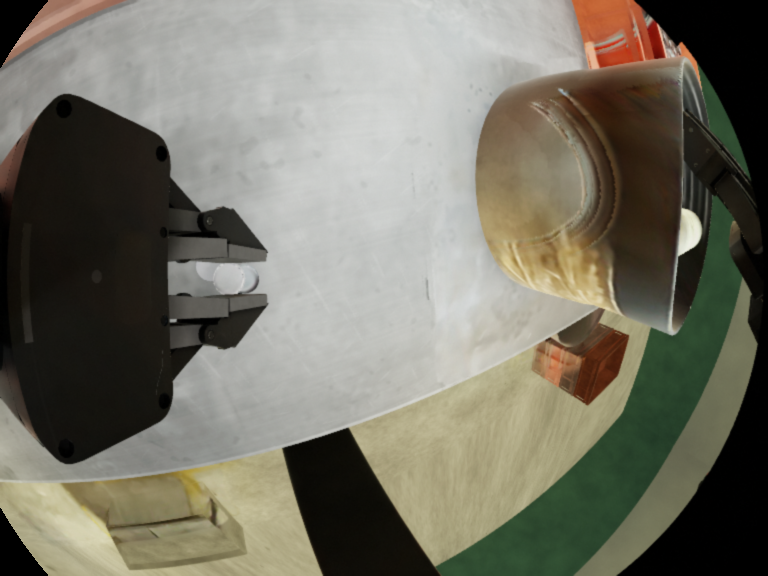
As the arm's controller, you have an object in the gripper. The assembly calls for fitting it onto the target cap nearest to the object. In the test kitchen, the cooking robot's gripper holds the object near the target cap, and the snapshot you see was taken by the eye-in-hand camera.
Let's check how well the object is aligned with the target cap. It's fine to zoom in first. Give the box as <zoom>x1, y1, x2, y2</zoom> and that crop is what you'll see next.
<zoom>180, 230, 280, 330</zoom>
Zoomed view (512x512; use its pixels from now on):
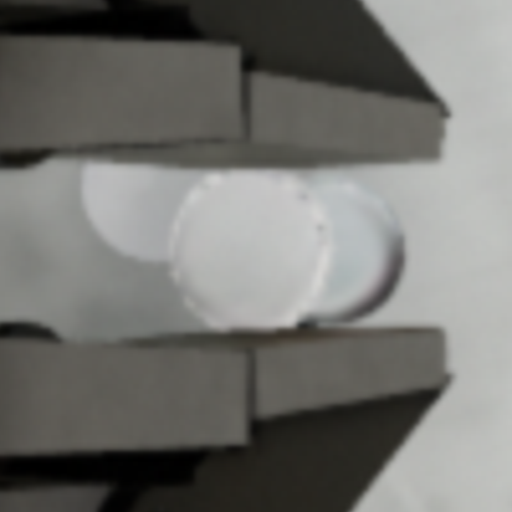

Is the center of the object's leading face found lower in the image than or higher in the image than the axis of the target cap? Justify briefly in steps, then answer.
Leading end at [254, 250], target cap at [330, 254]
Gap along the axis ≈ 18.0 mm
Pushed straight on, it lands at [262, 213]
Its miss has a component of 49.1 px up in the image
Scale that way ≈ 7.85 px/mm
Offset = 49.1 / 7.85 = 6.3 mm
Answer: higher

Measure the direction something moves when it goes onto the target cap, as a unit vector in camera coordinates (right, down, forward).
[-0.42, -0.28, 0.87]

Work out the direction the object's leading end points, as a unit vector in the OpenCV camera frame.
[-0.28, -0.07, 0.96]
